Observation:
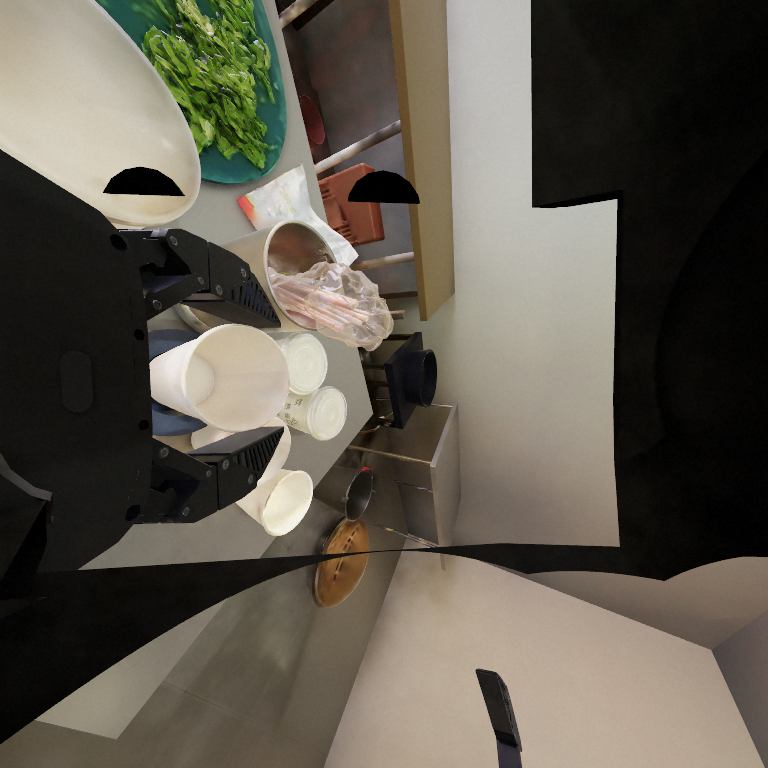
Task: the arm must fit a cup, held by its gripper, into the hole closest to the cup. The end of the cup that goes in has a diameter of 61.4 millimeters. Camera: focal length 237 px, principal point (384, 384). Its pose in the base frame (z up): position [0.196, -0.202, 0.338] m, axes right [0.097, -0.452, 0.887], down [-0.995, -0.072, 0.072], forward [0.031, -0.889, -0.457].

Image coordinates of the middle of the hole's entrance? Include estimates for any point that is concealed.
(182, 383)
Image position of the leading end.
(181, 379)
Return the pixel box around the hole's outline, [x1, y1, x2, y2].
[137, 350, 217, 415]
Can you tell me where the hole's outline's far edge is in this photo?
(217, 387)
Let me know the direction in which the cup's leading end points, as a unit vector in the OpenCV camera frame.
[-0.89, 0.00, 0.46]
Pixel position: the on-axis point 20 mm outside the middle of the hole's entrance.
(193, 384)
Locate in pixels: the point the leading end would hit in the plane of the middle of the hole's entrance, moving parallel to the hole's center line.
(176, 378)
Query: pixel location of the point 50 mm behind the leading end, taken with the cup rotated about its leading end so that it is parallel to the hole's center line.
(210, 383)
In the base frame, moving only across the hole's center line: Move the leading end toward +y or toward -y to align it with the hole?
-y
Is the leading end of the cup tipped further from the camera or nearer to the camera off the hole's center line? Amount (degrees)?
further, 0.7°
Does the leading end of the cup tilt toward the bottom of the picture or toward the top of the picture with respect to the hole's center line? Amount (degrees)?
down, 3.9°
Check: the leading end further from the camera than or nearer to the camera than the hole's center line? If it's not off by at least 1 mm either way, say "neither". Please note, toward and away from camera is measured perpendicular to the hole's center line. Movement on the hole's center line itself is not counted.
nearer
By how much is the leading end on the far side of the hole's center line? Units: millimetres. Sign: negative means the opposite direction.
-5.0
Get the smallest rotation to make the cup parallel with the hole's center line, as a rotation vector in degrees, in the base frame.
[0, -4, 0]
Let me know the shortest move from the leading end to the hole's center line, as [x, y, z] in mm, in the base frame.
[-3.9, -4.7, 0.0]
